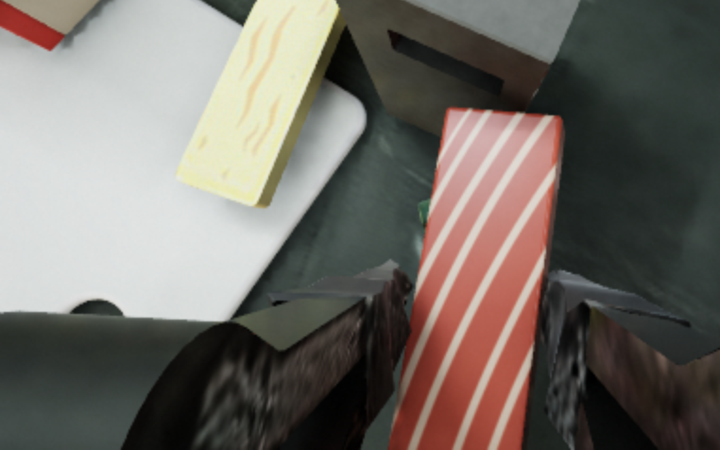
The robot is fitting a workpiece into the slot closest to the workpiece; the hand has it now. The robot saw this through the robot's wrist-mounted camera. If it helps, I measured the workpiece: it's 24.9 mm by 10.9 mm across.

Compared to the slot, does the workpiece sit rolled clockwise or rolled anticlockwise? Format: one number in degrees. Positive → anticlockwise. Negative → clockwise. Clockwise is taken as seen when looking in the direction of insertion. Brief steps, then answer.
Across its leading end, its midline runs from [452, 112] to [564, 122]
Matched to the slot, that would run from [450, 108] to [563, 127]
So it's rolled about 16° anticlockwise
Answer: 16
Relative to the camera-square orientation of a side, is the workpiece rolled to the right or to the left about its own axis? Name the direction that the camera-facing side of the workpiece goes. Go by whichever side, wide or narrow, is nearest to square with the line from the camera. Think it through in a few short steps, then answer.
Across its leading end, its midline runs from [452, 112] to [564, 122]
Square to the camera, that would run from [450, 109] to [563, 125]
So it's rolled about 12° to the left
Answer: left
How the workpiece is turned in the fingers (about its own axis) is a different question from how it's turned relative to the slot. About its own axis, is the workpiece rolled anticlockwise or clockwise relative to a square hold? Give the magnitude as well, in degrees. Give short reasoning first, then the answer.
Across its leading end, its midline runs from [452, 112] to [564, 122]
Square in the fingers, that would run from [450, 108] to [563, 126]
So it's rolled about 14° anticlockwise
Answer: anticlockwise, 14°
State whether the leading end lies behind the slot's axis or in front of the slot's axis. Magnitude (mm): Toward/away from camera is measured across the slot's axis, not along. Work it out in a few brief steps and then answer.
Leading end at [507, 117], slot at [445, 64]
Gap along the axis ≈ 3.5 mm
Pushed straight in, it lands at [513, 103]
Its miss has a component of 6.9 px away from the viewer
Scale that way ≈ 1.43 px/mm
Offset = 6.9 / 1.43 = 4.8 mm
Answer: behind, 4.8 mm
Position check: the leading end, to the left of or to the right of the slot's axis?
right
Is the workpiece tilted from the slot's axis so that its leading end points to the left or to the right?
left
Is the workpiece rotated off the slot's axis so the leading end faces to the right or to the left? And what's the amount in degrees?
left, 15°
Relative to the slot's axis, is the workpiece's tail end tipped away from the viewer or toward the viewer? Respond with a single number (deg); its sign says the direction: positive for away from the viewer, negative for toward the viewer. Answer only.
-3
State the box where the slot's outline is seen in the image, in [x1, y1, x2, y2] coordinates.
[386, 28, 504, 97]
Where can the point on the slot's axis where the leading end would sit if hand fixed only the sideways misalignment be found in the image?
[438, 78]
